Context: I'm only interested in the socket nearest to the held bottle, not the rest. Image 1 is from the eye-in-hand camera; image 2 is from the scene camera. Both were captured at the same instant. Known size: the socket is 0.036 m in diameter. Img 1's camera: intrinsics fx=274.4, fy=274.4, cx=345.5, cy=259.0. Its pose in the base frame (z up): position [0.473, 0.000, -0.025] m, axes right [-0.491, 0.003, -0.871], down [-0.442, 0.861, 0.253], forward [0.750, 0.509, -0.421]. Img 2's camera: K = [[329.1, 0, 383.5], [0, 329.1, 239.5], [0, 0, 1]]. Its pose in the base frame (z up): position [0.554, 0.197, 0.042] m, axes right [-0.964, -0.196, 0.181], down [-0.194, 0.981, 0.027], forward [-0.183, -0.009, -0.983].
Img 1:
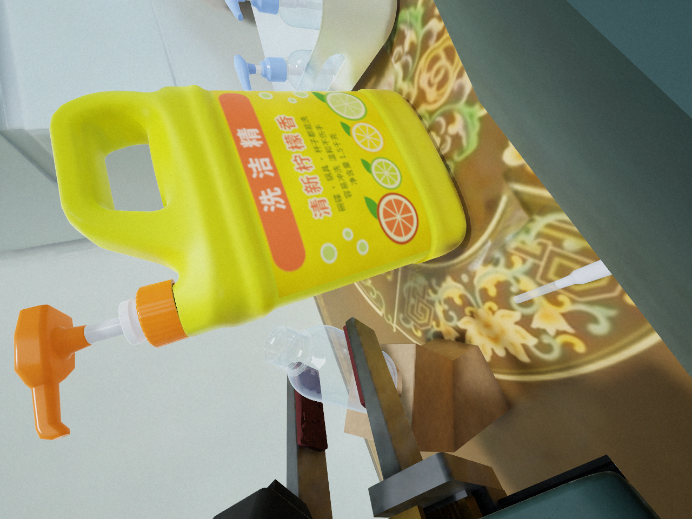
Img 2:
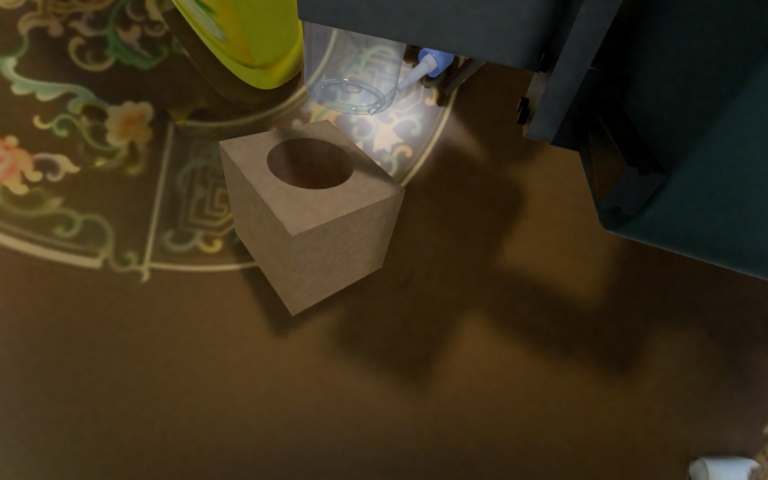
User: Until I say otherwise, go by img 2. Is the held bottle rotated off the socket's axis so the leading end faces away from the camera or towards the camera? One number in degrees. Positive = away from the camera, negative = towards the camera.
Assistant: -3
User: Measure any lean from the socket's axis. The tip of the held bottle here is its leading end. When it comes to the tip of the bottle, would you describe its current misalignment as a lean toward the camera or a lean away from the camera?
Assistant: Toward
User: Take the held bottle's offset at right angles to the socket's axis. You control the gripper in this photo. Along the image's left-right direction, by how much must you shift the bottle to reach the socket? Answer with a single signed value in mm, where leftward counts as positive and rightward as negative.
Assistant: +12.9 mm
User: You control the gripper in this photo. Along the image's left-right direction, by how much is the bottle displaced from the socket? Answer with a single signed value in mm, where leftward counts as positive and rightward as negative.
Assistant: -12.9 mm
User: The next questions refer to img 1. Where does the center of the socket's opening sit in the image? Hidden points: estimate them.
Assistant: (379, 384)
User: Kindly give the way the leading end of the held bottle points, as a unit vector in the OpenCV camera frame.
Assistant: [0.65, 0.48, 0.59]
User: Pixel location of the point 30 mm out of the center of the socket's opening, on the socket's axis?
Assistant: (350, 377)
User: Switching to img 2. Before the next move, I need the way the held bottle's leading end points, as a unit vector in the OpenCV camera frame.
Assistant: [-0.18, 0.70, 0.69]
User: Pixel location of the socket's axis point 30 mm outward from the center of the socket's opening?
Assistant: (314, 92)
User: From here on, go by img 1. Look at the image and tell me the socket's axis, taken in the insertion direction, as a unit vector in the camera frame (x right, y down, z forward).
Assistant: [0.67, 0.43, 0.60]
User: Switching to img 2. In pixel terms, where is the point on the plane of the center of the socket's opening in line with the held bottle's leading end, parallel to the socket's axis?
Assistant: (342, 153)
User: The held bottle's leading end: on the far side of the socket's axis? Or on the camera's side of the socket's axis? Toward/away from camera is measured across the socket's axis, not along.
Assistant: far side
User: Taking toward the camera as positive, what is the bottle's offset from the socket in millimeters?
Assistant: -8.9 mm
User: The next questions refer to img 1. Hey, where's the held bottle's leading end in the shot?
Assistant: (374, 380)
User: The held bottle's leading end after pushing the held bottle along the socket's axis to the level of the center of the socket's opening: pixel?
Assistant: (399, 387)
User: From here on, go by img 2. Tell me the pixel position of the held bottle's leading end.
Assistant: (349, 97)
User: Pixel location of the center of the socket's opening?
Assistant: (311, 161)
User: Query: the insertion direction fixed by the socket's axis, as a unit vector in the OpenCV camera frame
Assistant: [-0.20, 0.66, 0.73]
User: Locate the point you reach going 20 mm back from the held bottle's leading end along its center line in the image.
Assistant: (355, 39)
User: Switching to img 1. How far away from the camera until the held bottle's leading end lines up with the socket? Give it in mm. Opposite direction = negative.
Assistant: +15.6
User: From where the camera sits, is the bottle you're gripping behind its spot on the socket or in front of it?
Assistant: In front
